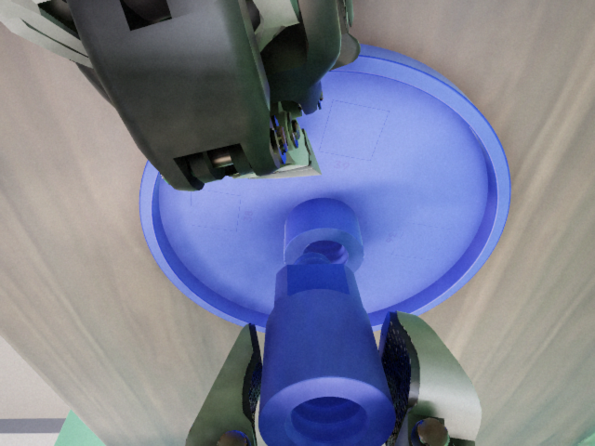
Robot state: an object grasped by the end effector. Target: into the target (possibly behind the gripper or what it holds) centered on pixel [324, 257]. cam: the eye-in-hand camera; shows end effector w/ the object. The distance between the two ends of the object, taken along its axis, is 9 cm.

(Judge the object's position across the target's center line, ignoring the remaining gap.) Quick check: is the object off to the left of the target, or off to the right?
It's off to the left.
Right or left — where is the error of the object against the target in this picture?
Left
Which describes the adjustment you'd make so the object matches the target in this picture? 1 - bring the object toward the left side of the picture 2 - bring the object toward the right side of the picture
2
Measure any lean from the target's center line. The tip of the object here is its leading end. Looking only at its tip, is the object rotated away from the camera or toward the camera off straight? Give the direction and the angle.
Away from the camera, 14°
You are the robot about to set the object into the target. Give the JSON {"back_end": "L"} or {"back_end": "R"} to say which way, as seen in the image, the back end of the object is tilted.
{"back_end": "R"}
